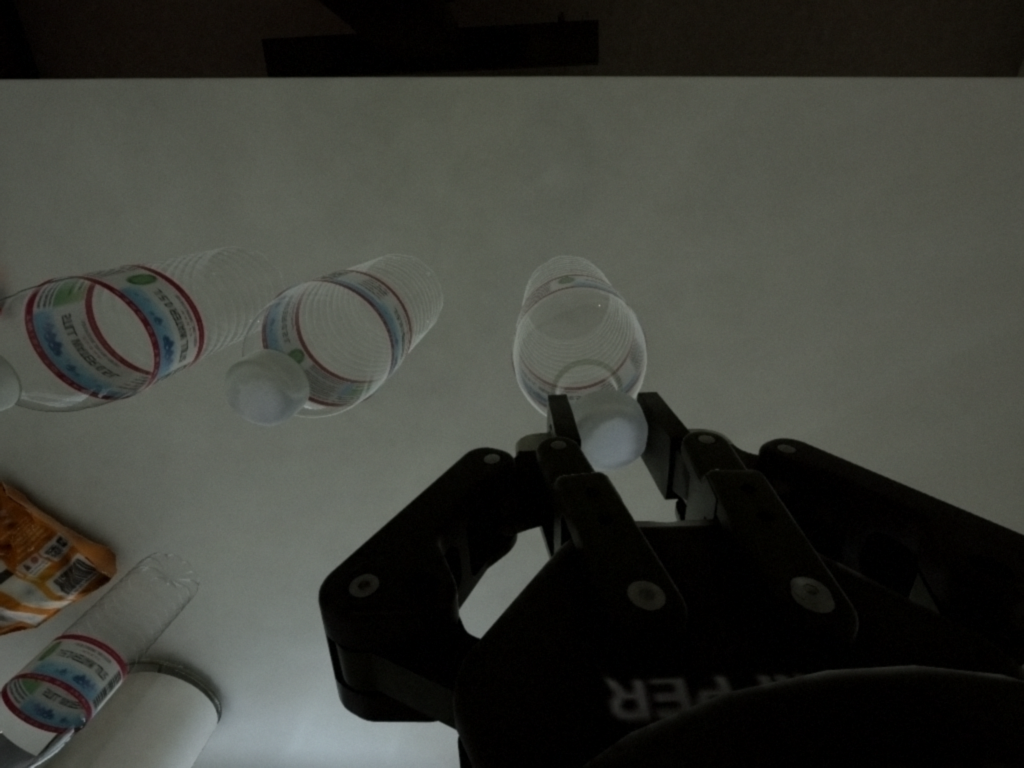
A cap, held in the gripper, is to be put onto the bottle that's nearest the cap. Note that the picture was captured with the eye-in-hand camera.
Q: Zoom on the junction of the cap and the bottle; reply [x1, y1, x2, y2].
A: [510, 340, 690, 520]
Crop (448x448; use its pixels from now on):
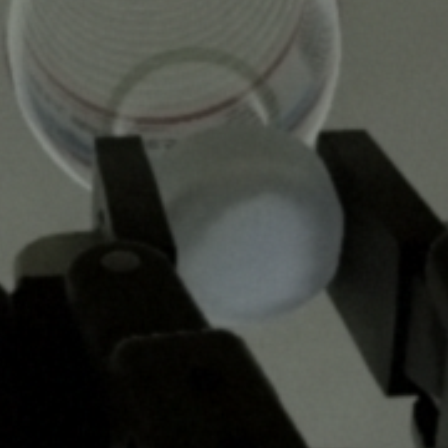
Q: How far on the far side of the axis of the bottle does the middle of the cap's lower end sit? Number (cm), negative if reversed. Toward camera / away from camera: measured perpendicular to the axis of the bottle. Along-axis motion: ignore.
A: +0.65
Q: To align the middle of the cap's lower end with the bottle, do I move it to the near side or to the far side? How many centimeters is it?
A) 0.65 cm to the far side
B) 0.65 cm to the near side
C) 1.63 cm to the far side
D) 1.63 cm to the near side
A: B
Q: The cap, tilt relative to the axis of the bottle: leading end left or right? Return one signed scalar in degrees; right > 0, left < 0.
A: -1.1
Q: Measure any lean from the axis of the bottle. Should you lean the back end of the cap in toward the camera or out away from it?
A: toward
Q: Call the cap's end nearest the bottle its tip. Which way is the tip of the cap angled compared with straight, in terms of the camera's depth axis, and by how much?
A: Toward the camera, 8.5°
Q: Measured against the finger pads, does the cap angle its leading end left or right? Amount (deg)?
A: Right, 0.6°
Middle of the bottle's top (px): (197, 161)
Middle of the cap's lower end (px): (232, 204)
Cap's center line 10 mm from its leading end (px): (245, 246)
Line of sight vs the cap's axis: 36.7°
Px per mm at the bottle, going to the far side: 6.2
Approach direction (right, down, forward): [0.06, -0.38, 0.92]
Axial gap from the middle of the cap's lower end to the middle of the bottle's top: 0.33 cm
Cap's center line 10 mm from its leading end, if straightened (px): (241, 238)
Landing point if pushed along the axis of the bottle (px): (229, 194)
